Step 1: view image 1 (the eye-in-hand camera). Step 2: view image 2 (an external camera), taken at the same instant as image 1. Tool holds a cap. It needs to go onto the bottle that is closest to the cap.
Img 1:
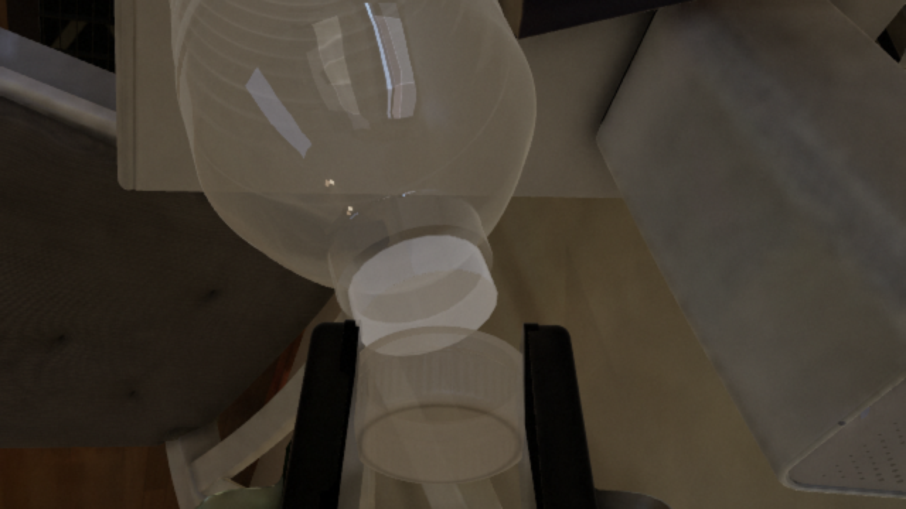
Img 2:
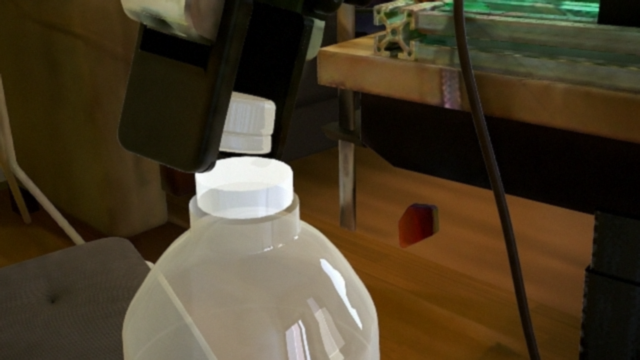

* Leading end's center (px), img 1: (440, 379)
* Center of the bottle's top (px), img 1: (428, 316)
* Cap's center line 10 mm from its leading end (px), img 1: (439, 438)
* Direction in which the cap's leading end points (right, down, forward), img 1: [0.00, -0.74, 0.67]
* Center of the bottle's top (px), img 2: (243, 172)
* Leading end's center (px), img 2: (209, 141)
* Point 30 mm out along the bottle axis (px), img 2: (238, 39)
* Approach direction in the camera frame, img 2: [0.00, 0.93, 0.36]
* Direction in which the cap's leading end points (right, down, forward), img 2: [-0.18, 0.97, 0.14]
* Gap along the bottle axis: 6 mm
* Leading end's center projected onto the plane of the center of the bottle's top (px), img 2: (211, 167)
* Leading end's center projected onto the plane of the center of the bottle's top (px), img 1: (429, 345)
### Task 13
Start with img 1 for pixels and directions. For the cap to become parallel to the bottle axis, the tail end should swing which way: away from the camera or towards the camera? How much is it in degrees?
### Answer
Away, 7 deg
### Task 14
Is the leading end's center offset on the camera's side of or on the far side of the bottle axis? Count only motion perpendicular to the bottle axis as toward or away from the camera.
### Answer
Far side
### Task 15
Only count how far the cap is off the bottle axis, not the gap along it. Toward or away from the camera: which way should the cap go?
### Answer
Toward the camera
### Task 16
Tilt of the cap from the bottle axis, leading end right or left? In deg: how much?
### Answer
Right, 15 deg
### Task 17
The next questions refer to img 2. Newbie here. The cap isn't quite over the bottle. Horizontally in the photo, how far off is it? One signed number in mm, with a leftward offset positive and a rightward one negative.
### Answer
+7 mm
